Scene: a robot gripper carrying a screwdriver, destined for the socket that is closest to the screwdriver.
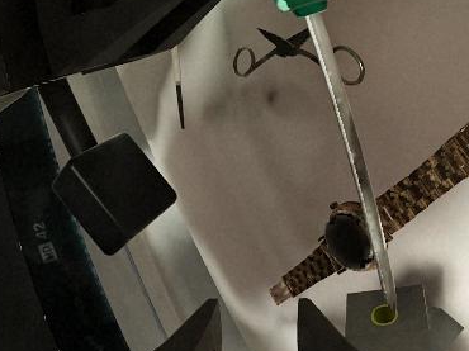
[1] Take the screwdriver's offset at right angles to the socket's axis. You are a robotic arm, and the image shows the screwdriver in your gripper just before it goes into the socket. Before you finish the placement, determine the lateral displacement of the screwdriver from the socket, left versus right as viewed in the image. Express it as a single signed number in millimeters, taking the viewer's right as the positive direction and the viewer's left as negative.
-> +4.0 mm
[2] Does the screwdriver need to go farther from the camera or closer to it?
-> Farther from the camera, by 1.3 mm.
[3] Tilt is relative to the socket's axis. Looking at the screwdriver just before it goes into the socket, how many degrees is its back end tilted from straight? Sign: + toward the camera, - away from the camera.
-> -10°
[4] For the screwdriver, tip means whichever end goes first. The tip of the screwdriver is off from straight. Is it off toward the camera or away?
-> toward
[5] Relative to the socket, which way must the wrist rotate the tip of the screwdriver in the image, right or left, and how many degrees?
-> Left, 3 degrees
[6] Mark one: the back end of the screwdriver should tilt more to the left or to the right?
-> right
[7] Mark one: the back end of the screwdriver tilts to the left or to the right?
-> left
